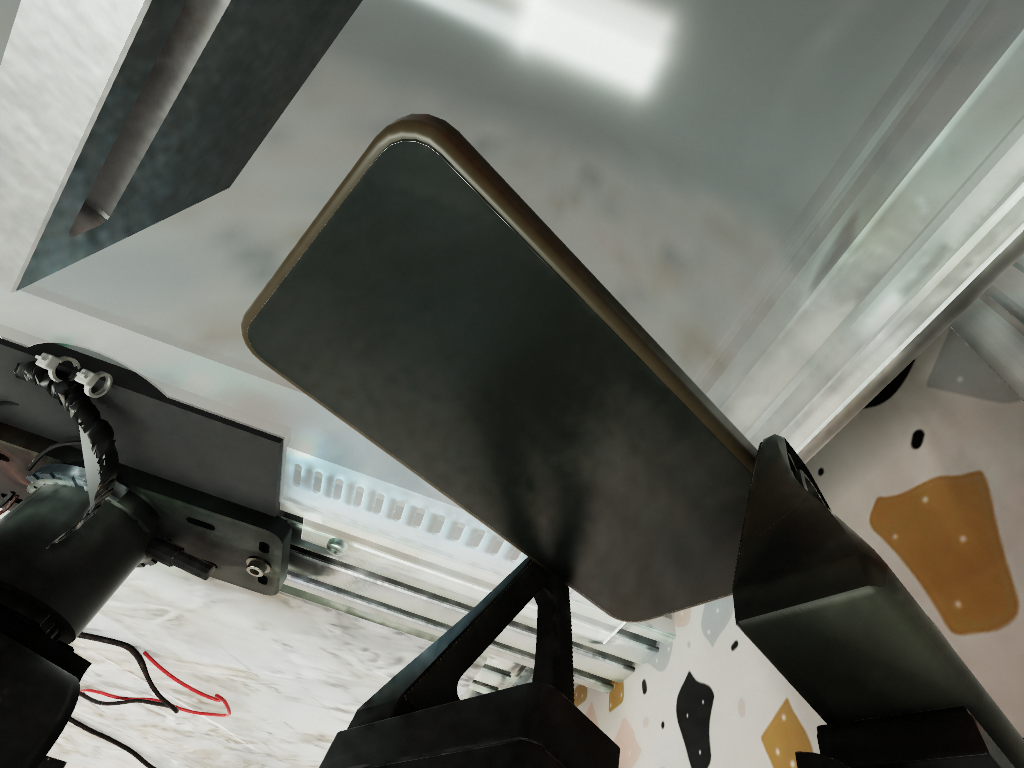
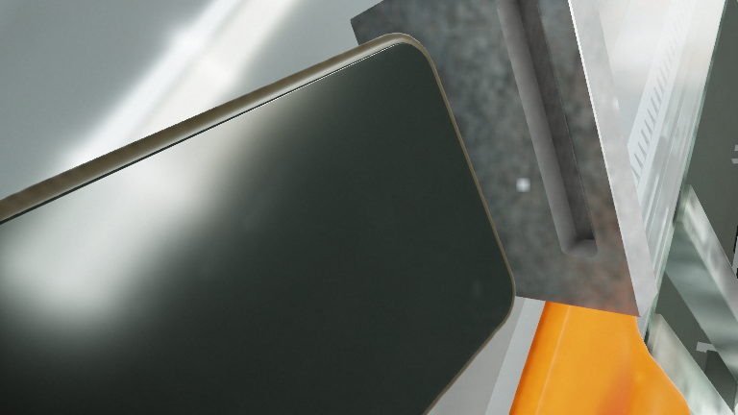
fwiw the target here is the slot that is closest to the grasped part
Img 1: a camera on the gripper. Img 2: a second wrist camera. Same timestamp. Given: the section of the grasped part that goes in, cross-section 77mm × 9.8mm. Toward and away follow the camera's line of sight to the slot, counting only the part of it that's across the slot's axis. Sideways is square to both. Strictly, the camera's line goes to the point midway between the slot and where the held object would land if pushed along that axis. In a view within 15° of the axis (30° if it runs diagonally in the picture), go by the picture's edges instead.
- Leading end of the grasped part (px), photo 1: [307, 230]
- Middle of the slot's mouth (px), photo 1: [156, 99]
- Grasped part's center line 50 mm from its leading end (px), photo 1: [475, 375]
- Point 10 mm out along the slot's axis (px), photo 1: [204, 144]
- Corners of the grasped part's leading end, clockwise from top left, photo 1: [388, 116], [404, 106], [252, 307], [232, 326]
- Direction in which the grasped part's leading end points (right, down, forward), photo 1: [-0.70, -0.62, -0.34]
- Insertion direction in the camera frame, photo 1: [-0.66, -0.66, -0.36]
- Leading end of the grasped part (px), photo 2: [465, 177]
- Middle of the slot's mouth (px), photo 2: [549, 135]
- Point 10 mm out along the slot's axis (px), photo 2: [531, 148]
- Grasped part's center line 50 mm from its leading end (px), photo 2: [314, 294]
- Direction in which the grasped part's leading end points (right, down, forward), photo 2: [0.70, -0.49, 0.53]
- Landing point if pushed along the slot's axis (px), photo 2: [529, 132]
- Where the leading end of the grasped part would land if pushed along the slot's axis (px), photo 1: [173, 102]
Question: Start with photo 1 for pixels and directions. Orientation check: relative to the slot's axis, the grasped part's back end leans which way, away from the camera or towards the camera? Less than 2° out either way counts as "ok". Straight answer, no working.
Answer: ok
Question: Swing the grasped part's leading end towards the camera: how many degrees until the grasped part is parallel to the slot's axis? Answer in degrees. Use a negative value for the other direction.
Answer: +1
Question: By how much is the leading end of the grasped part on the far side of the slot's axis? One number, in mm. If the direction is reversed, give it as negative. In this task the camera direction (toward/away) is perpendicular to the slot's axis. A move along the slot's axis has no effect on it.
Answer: +5.7
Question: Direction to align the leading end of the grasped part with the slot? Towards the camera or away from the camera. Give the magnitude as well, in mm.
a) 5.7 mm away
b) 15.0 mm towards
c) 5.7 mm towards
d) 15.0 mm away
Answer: c
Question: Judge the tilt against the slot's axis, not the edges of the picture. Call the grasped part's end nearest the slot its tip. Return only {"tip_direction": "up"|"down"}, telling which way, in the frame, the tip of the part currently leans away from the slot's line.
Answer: {"tip_direction": "down"}
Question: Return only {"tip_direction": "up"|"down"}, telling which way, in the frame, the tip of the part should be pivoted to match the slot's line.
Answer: {"tip_direction": "up"}
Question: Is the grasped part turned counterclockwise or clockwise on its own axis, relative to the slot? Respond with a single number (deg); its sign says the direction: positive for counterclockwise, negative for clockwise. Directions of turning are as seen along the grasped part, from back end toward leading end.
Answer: +1
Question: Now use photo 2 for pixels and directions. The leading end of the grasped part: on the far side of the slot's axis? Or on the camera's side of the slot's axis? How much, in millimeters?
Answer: Far side, 4.4 mm
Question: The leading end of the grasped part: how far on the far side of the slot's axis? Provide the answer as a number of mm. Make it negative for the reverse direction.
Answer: +4.4
